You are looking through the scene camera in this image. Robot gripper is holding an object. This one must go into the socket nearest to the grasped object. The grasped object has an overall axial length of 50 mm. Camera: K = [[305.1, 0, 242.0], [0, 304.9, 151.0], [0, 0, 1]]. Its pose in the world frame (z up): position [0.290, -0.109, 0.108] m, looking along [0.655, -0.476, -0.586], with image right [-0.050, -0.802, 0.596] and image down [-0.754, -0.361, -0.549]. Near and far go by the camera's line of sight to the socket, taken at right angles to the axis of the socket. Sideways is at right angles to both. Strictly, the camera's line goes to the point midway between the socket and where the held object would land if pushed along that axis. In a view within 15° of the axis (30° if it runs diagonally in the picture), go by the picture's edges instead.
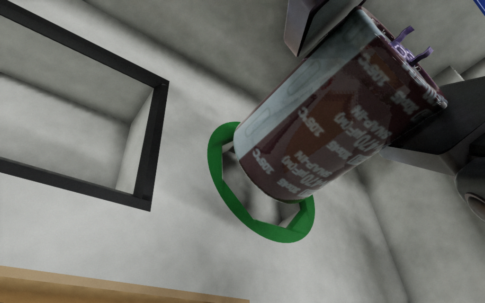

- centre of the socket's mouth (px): (265, 176)
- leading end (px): (270, 161)
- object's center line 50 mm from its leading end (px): (420, 39)
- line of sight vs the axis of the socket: 54°
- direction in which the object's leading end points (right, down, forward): [-0.60, 0.55, 0.57]
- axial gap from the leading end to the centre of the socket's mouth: 5 mm
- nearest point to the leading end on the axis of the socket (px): (275, 168)
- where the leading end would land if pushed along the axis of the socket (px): (260, 170)
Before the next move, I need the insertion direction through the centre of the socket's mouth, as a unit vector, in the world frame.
[0.00, 0.00, -1.00]
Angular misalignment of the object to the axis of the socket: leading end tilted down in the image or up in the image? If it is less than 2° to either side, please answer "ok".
ok
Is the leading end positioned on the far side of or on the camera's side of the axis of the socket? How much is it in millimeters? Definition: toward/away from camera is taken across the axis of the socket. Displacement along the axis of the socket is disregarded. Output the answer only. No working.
0 mm
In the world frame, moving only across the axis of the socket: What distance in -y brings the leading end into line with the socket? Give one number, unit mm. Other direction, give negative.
2
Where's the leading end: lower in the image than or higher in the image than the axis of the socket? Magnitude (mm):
higher, 3 mm
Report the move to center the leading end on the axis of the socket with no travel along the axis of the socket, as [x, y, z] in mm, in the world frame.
[-1.7, -2.0, 0.0]
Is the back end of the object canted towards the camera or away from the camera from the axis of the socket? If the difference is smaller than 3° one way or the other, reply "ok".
ok
